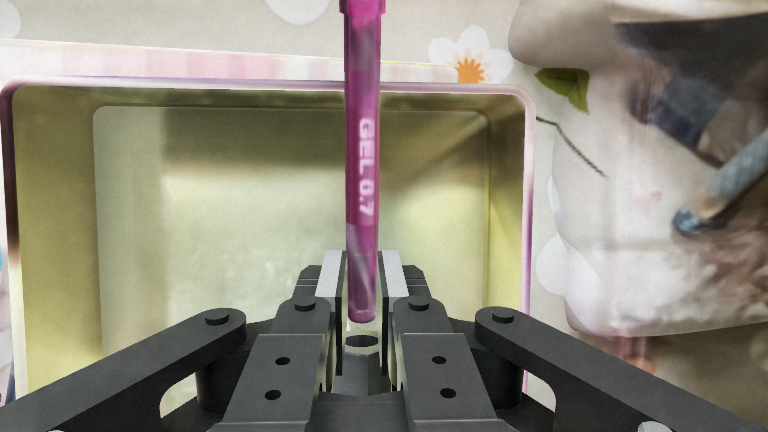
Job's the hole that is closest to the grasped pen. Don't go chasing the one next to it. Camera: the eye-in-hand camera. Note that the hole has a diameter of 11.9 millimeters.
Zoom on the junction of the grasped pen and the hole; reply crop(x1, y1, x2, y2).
crop(290, 210, 470, 390)
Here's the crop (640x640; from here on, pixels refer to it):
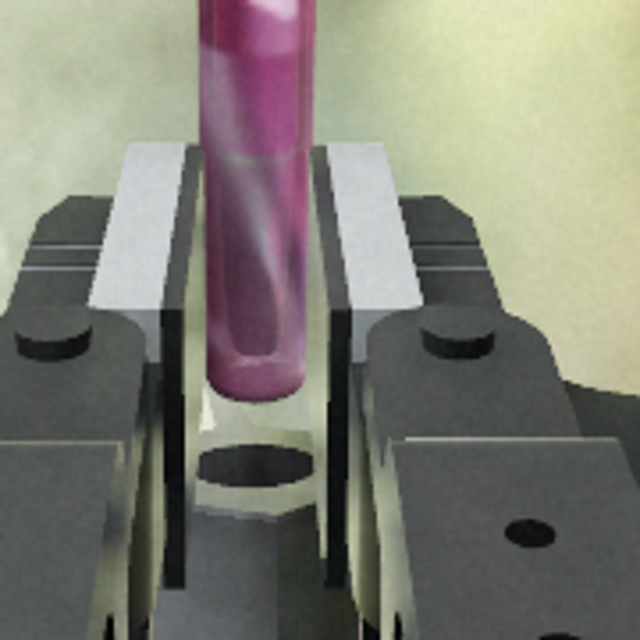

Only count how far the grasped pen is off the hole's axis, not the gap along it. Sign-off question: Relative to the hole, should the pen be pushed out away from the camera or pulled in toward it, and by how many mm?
In toward the camera, 2 mm

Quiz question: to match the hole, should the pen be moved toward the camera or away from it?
Toward it

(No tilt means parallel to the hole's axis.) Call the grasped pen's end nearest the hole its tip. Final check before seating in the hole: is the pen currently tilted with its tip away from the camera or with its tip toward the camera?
It is tilted with its tip 13.8° away from the camera.

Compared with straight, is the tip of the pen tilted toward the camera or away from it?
The tip is tilted 13.8° away from the camera.
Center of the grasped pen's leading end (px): (255, 385)
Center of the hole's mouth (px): (253, 465)
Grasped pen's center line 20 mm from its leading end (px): (256, 185)
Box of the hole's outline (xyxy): [187, 444, 318, 487]
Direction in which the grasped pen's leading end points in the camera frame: [-0.02, 0.95, 0.32]
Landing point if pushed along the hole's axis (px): (255, 458)
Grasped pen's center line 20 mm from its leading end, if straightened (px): (255, 169)
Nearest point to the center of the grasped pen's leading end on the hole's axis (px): (253, 391)
